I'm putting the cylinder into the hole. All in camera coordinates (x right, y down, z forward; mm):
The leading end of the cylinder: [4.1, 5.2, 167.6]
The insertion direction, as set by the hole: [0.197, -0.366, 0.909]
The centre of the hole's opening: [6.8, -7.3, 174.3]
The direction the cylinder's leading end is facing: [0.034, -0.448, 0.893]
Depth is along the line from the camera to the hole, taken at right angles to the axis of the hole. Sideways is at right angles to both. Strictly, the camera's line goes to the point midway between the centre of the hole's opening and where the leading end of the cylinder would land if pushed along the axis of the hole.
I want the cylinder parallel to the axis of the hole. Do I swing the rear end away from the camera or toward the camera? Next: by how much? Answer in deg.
toward, 1°
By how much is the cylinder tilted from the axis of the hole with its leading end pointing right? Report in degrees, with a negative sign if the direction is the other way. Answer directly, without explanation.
-11
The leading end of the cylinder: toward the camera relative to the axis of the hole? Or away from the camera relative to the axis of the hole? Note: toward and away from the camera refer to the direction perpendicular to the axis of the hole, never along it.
away
